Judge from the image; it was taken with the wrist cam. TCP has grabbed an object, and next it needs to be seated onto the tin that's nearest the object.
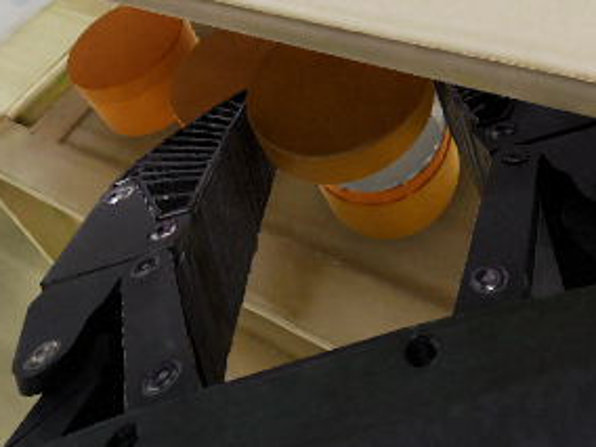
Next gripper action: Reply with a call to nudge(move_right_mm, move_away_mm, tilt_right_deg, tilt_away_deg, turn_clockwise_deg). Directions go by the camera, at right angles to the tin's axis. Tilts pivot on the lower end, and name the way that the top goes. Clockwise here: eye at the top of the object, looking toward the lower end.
nudge(6.2, 13.8, 0, -4, 0)
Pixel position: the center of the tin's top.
[373, 119]
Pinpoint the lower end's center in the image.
[345, 98]
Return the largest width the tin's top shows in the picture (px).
148
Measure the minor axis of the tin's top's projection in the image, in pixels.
127
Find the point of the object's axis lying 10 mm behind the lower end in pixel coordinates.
[336, 74]
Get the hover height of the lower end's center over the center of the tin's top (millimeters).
32.9
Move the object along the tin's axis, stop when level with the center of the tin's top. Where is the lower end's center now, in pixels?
[369, 161]
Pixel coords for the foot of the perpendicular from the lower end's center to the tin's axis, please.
[352, 56]
